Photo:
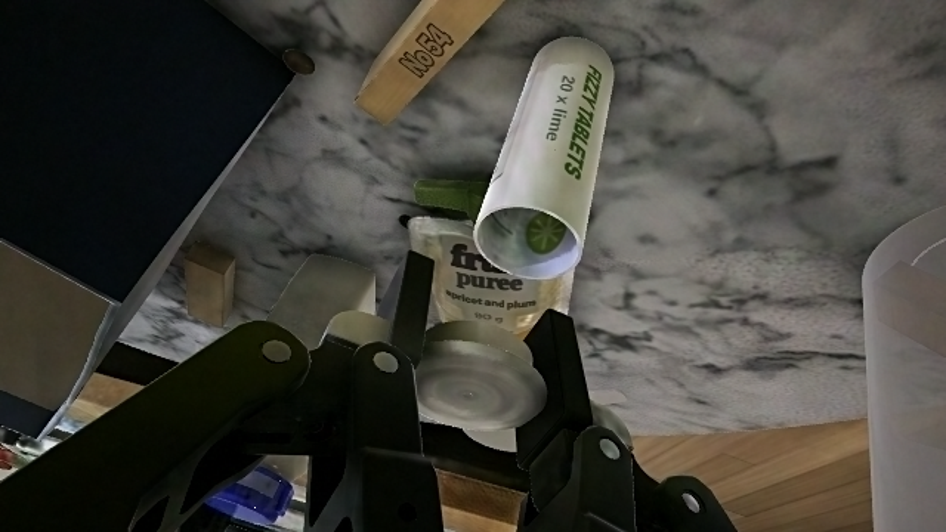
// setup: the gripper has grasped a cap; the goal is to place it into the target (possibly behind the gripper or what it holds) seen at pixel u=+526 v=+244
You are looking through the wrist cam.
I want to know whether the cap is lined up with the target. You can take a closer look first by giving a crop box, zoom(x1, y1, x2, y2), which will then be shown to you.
zoom(350, 120, 650, 420)
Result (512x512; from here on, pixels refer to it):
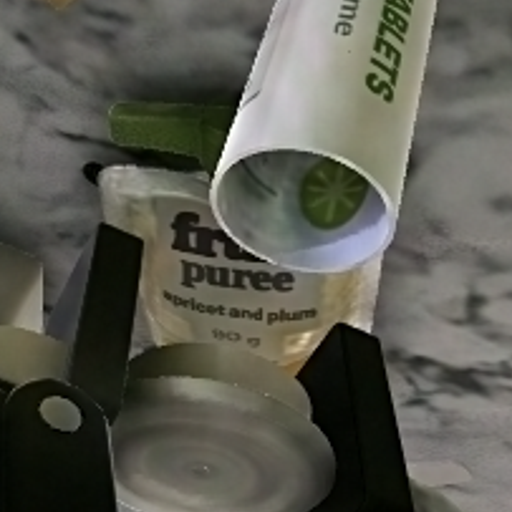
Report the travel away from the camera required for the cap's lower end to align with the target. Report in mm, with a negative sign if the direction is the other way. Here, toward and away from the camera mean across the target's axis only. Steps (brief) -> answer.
Leading end at [213, 401], target at [301, 212]
Gap along the axis ≈ 35.5 mm
Pushed straight in, it lands at [267, 213]
Its miss has a component of 10.0 px farther from the camera
Scale that way ≈ 4.06 px/mm
Offset = 10.0 / 4.06 = 2.5 mm
So: -2.5
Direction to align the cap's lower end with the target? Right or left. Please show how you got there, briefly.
Leading end at [213, 401], target at [301, 212]
Gap along the axis ≈ 35.5 mm
Pushed straight in, it lands at [267, 213]
Its miss has a component of 32.1 px left
Scale that way ≈ 6.29 px/mm
Offset = 32.1 / 6.29 = 5.1 mm
So: right
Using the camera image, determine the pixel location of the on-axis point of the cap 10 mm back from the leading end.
[202, 465]
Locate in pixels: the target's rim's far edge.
[285, 264]
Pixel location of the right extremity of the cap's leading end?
[309, 421]
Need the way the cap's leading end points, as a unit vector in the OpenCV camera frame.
[0.15, -0.74, 0.65]
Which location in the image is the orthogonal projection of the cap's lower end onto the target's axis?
[251, 403]
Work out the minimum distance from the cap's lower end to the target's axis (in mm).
5.7
